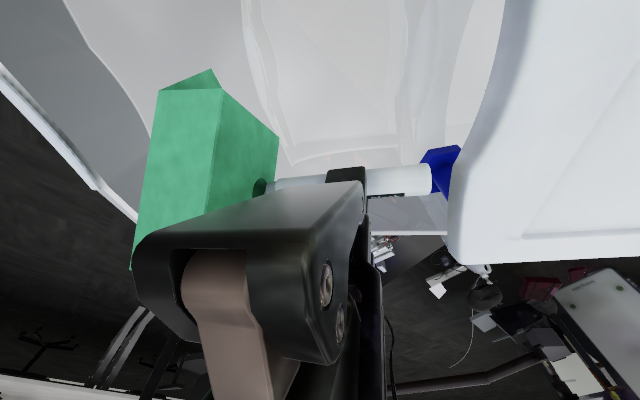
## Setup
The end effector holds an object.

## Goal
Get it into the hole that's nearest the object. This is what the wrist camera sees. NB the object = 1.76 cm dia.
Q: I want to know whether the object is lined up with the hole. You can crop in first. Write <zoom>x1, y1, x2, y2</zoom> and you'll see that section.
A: <zoom>210, 150, 310, 250</zoom>
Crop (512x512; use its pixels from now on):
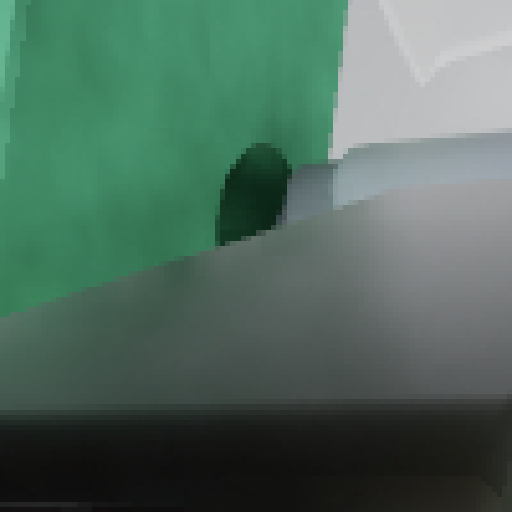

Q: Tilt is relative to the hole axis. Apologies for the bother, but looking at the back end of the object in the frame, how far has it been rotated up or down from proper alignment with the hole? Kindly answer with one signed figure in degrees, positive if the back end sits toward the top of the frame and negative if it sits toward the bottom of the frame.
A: +9°

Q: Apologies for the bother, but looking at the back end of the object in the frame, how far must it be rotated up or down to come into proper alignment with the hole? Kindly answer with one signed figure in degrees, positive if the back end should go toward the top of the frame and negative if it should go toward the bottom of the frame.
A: -9°
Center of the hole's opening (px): (259, 222)
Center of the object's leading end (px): (279, 221)
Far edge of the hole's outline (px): (297, 225)
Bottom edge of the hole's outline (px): (252, 300)
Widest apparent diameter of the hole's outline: 157 px
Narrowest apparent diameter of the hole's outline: 80 px
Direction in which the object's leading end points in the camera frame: [-0.95, 0.07, 0.29]
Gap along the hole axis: 1.6 mm
